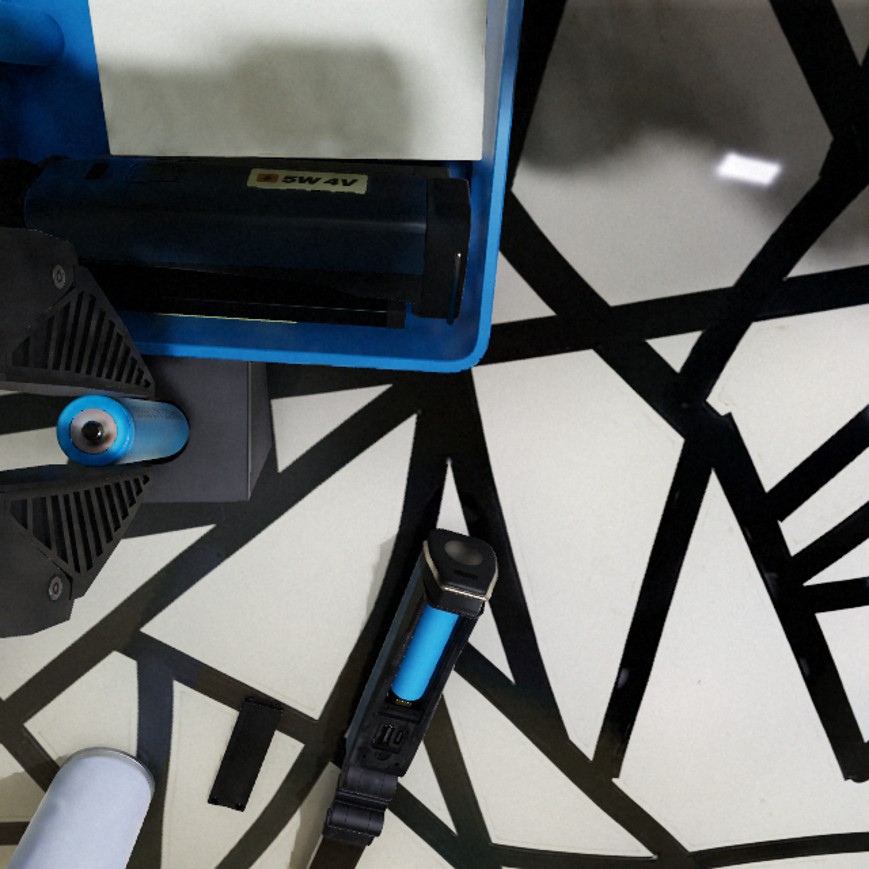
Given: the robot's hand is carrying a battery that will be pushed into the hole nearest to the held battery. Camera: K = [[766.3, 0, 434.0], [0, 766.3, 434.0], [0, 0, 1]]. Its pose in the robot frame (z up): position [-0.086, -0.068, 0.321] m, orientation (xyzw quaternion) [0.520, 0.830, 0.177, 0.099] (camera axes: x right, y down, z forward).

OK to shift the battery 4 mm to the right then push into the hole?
Not yet. That move goes the wrong way. Swing the battery's rear end 6° to the right, pivoting on its leading end. Move the battery 4 mm to the left. Then guide it straight in.

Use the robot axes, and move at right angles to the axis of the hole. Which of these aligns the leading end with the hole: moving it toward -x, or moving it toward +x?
+x

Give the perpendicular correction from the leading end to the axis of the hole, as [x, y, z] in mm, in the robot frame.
[1.7, -3.4, 0.8]

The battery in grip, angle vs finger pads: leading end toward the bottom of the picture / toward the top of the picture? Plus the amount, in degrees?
0°

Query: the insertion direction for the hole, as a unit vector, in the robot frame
[0.43, 0.00, -0.90]

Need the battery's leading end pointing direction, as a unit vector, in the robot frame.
[0.38, 0.09, -0.92]
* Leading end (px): (161, 430)
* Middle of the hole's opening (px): (155, 431)
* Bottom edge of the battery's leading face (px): (161, 457)
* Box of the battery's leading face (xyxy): [132, 402, 189, 457]
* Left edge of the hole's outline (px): (120, 431)
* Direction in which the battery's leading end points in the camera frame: [-0.10, -0.01, 0.99]

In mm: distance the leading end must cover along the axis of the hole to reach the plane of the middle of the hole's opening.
Unclear from nearly end-on: probably 11 to 41 mm. A side view would help.
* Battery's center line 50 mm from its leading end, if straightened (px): (134, 429)
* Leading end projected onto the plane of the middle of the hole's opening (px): (167, 430)
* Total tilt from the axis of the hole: 6°
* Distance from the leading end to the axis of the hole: 4 mm
